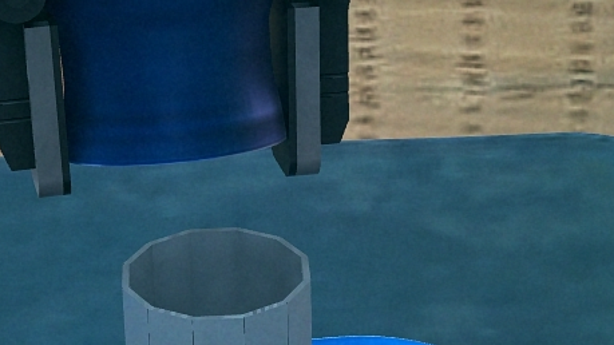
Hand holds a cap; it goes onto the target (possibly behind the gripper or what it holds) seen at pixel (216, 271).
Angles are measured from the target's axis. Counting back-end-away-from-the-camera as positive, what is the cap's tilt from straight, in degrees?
18 degrees

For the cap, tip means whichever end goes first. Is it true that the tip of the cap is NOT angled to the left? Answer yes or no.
yes

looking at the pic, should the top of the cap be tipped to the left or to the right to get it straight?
right

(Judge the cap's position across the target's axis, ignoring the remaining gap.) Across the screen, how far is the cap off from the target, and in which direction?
7 mm to the left

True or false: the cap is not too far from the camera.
False
